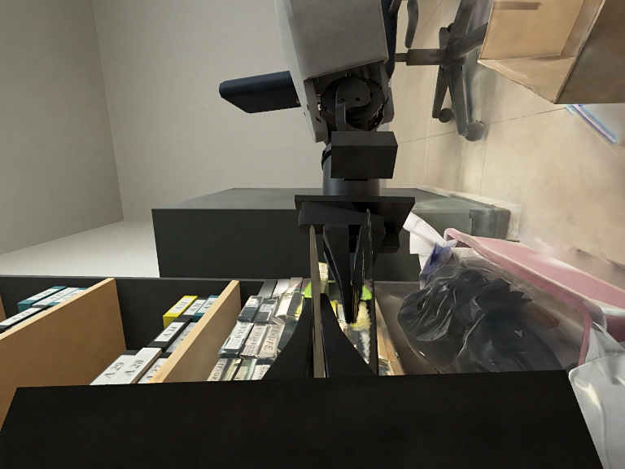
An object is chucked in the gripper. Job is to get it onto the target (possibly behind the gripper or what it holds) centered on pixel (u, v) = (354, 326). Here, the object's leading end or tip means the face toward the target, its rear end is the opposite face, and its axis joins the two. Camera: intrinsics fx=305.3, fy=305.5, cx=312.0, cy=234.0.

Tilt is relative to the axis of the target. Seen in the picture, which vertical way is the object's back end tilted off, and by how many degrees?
Down, 3°

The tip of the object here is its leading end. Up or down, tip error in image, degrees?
Up 3°

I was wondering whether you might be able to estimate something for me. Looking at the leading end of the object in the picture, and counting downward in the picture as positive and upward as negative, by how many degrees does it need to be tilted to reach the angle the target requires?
+3°

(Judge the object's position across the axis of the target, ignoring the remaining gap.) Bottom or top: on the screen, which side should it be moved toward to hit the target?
bottom
